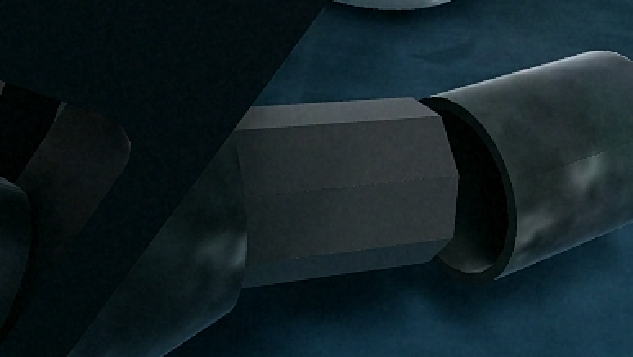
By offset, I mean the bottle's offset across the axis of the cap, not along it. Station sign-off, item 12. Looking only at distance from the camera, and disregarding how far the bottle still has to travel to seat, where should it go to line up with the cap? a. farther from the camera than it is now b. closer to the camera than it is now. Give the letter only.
a
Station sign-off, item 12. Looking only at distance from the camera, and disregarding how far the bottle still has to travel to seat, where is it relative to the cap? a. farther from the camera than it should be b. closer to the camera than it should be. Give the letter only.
b
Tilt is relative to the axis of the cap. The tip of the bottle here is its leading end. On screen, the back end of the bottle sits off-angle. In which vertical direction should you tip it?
Down
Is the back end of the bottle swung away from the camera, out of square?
Yes
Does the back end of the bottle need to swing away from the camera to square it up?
No
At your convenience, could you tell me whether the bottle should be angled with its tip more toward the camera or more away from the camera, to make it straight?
Away
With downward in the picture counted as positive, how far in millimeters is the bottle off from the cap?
-3 mm
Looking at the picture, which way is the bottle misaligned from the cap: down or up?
Up
